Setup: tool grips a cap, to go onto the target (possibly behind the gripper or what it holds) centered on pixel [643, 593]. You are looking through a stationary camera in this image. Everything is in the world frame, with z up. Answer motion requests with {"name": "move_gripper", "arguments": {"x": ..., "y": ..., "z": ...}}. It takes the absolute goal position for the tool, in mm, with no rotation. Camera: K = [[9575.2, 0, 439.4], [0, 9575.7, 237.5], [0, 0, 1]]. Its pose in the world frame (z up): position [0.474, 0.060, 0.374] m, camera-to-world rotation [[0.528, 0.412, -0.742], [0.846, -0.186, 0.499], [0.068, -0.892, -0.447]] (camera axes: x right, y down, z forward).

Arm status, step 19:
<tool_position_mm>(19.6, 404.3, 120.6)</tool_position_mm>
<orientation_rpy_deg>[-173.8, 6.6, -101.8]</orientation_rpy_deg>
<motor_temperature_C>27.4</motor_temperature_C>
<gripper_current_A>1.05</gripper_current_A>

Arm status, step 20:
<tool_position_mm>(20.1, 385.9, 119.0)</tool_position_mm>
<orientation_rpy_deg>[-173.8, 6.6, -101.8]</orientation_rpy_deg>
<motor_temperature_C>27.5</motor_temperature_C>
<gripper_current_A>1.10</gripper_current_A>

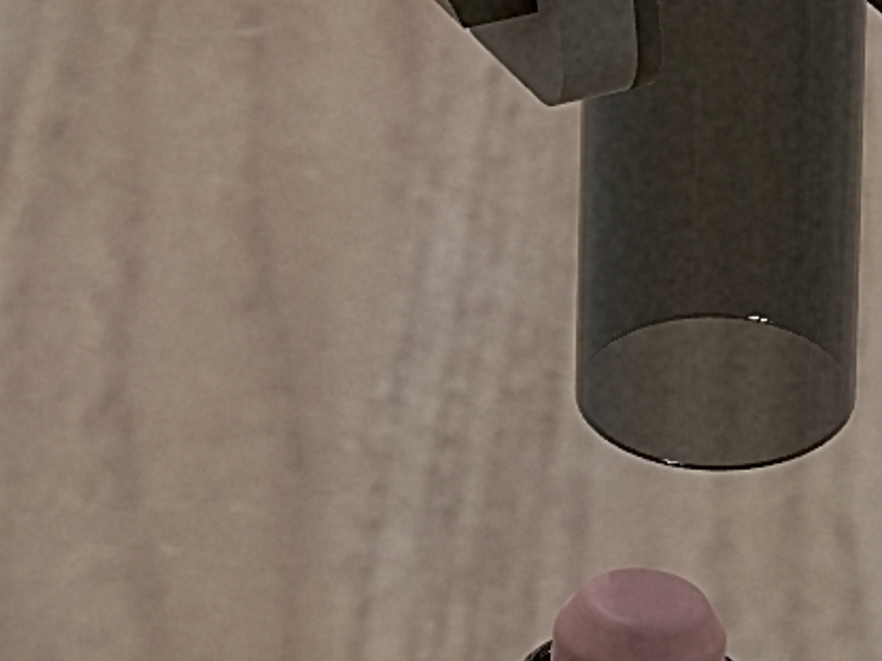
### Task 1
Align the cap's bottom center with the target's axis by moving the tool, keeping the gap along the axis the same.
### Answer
{"name": "move_gripper", "arguments": {"x": 21.7, "y": 380.4, "z": 119.0}}
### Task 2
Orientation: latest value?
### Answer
[-173.8, 6.6, -101.8]
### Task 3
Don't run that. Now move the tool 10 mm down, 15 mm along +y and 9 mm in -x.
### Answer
{"name": "move_gripper", "arguments": {"x": 11.1, "y": 400.9, "z": 109.0}}
